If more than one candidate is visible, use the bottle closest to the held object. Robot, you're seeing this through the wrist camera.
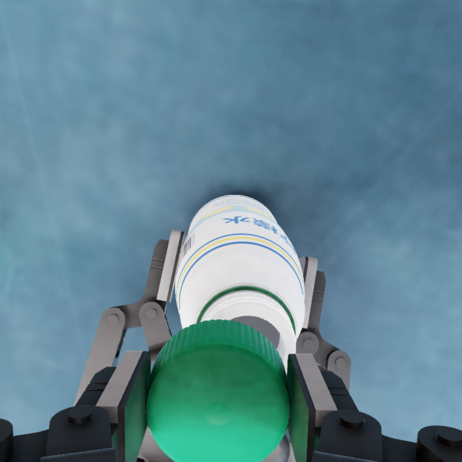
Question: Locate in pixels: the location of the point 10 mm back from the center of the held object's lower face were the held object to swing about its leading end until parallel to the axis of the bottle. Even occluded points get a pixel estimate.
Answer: (218, 399)
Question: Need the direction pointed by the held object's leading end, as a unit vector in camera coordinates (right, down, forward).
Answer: [-0.01, -0.19, 0.98]
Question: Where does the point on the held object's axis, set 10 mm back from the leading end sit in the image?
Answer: (218, 399)
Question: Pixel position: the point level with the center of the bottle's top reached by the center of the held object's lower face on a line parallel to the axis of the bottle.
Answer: (219, 355)
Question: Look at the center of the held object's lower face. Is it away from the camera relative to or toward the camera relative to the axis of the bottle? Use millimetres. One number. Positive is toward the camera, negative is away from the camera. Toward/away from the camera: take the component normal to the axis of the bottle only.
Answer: -0.9
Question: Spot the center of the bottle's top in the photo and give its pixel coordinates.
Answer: (247, 351)
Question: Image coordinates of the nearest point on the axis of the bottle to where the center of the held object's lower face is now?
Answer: (250, 378)
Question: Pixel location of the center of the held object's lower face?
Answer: (218, 382)
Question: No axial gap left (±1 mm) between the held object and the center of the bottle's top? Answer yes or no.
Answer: No
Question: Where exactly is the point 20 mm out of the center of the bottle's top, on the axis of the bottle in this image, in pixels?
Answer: (250, 378)
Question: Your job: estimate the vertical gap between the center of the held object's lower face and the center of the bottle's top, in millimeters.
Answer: 19.5 mm
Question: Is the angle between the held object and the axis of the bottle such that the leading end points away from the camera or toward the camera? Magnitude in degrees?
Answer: 0 degrees
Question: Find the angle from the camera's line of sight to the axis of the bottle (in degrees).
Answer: 25 degrees
